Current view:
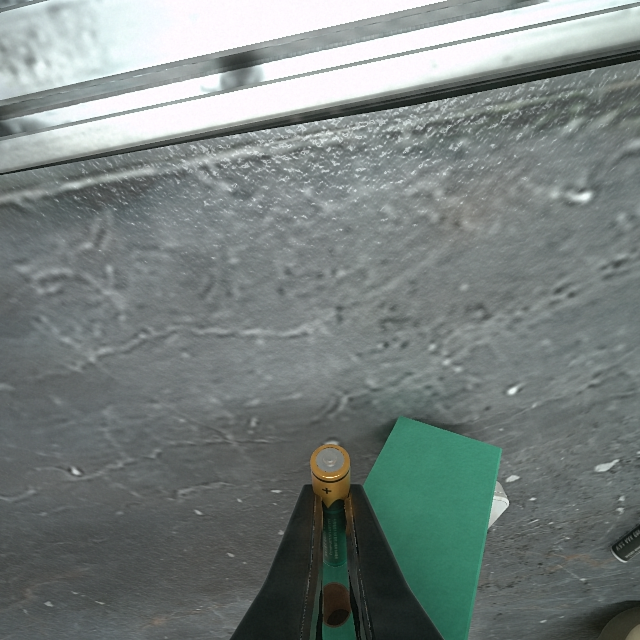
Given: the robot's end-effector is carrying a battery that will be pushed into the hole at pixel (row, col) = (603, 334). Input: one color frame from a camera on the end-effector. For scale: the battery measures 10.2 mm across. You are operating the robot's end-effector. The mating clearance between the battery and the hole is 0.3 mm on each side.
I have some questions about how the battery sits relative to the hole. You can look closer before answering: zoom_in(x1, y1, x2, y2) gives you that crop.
zoom_in(220, 420, 430, 630)
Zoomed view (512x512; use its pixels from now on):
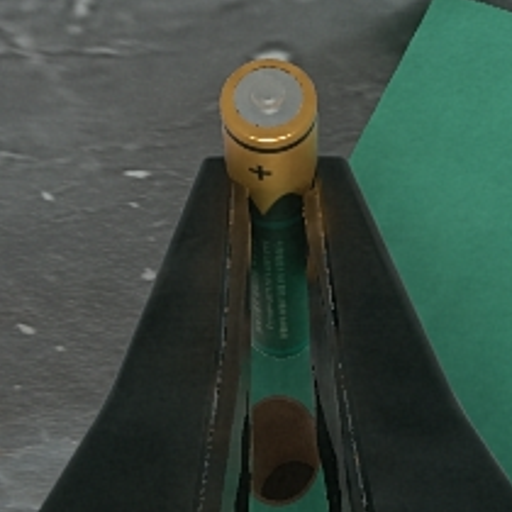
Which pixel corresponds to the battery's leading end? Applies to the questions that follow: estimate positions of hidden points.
(280, 317)
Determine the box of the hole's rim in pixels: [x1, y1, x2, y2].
[238, 399, 318, 500]
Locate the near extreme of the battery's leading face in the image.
(292, 360)
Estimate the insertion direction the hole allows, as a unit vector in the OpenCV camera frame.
[0.15, 0.87, 0.48]
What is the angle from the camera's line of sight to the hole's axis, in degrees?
21°
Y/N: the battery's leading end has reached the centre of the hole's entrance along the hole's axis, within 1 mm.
no
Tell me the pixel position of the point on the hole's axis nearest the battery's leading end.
(260, 384)
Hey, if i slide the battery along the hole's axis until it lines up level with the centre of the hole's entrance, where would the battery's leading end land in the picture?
(295, 381)
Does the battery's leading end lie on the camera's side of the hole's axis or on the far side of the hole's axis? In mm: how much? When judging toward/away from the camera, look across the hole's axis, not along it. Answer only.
far side, 6 mm
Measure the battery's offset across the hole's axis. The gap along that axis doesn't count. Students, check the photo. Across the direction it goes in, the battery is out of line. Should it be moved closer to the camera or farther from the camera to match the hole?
Closer
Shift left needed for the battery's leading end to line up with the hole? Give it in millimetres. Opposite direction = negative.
5
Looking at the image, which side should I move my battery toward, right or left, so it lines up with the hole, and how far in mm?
Left, 5 mm
